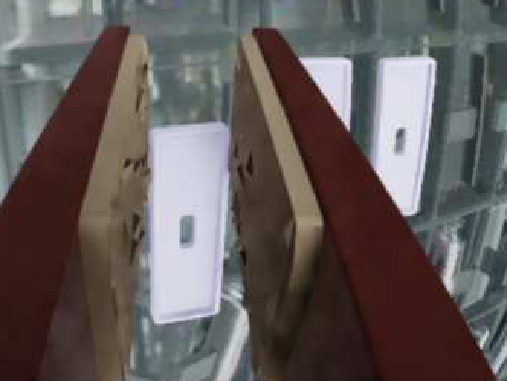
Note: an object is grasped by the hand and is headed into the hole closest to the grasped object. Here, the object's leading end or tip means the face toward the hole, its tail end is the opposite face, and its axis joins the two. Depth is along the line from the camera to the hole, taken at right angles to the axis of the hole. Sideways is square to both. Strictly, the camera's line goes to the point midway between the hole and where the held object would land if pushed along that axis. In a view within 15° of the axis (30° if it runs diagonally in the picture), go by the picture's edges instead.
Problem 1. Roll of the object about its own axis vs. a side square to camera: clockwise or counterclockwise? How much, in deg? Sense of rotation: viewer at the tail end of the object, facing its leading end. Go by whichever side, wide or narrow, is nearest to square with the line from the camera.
25.0° clockwise
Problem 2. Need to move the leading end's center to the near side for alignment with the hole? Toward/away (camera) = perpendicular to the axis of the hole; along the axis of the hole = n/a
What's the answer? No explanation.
Yes
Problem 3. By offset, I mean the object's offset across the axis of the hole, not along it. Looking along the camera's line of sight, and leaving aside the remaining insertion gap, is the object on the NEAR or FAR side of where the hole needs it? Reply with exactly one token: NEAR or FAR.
FAR
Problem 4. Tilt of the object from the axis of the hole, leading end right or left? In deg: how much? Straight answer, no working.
1.4° right
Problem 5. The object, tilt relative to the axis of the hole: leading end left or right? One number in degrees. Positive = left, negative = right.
-1.4
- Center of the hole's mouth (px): (204, 184)
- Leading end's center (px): (184, 227)
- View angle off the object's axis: 35.6°
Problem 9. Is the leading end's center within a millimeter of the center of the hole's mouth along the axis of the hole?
No
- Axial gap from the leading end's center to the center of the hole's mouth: 4.8 mm
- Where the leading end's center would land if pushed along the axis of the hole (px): (176, 213)
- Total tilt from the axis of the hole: 1.9°
